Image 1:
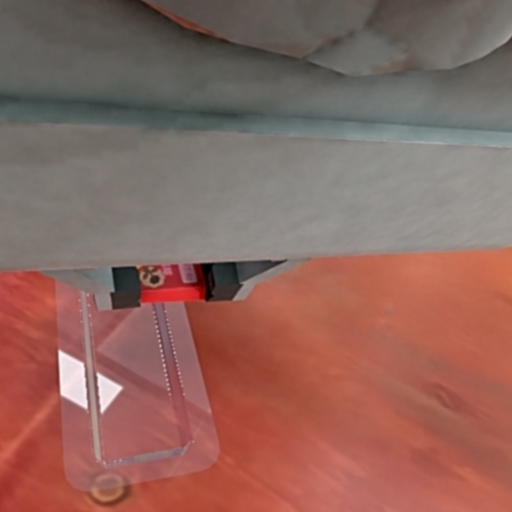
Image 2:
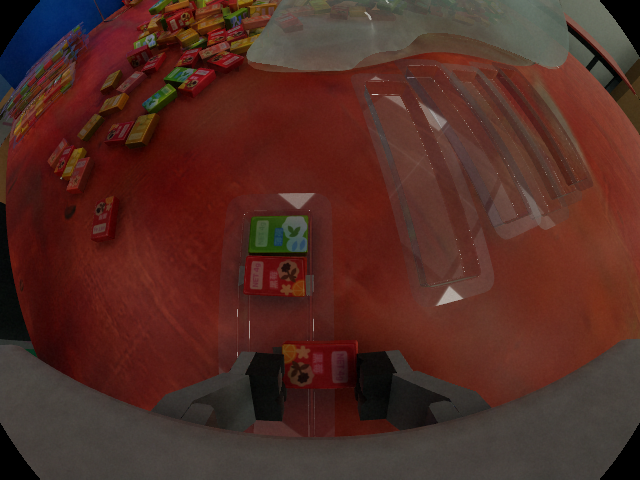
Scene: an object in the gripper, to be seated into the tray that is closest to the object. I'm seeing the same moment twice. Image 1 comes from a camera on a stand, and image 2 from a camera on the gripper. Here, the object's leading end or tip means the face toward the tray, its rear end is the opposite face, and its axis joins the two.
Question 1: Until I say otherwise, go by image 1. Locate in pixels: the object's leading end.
x=169, y=283
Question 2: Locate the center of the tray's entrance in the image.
x=122, y=298
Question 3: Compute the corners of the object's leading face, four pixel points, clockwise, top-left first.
x=130, y=266, x=199, y=264, x=208, y=300, x=137, y=305
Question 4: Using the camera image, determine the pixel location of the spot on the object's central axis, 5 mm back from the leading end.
x=170, y=274
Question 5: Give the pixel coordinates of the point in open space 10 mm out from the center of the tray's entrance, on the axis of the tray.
x=120, y=278
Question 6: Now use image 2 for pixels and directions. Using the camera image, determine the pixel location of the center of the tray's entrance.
x=274, y=361
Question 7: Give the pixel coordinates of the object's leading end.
x=321, y=362
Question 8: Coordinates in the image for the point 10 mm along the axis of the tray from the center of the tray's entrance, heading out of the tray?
x=269, y=367
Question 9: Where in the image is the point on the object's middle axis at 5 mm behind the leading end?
x=322, y=366
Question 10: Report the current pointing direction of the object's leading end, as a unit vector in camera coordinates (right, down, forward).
[-0.01, 0.17, 0.99]
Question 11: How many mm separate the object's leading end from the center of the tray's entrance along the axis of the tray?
5 mm
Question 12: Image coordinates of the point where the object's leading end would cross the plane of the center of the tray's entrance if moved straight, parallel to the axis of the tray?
x=321, y=359
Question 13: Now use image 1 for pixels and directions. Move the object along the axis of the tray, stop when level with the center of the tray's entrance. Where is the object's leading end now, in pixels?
x=168, y=293
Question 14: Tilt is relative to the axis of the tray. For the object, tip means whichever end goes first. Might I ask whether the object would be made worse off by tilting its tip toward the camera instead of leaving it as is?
No
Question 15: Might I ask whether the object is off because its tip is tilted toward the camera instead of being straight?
No
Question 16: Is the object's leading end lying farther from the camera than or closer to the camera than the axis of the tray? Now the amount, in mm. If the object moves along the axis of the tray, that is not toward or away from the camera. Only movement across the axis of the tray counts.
4 mm farther
